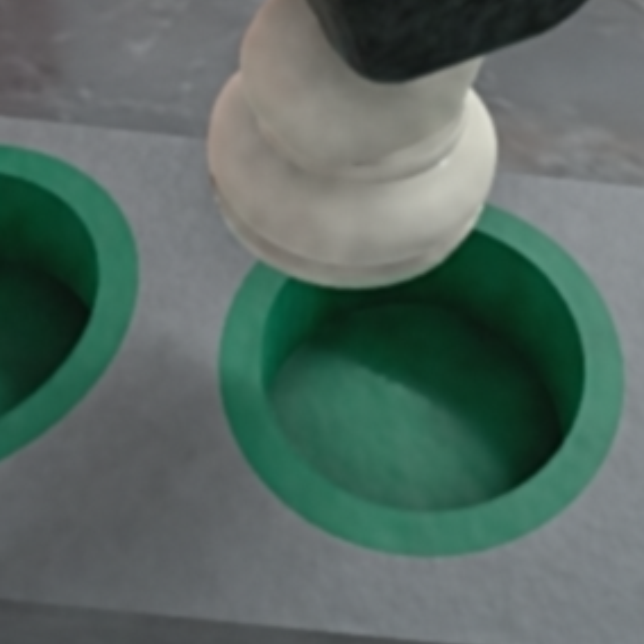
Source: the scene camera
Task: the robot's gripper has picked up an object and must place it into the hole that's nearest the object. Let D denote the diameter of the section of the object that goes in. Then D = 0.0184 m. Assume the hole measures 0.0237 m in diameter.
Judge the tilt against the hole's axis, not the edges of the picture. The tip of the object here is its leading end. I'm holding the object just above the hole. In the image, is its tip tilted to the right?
No
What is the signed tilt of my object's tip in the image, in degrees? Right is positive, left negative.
-3°
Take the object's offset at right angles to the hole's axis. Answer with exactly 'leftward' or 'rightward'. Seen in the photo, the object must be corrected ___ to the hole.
rightward
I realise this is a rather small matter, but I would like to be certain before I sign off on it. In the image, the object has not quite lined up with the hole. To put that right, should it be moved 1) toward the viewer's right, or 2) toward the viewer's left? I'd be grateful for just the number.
1
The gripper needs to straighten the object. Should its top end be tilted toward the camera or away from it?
toward
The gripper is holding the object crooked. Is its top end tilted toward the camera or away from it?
away
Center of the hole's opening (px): x=424, y=349
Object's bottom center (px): x=346, y=185
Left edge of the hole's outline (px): x=262, y=332
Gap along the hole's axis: 16.6 mm
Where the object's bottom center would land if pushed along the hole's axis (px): x=332, y=345
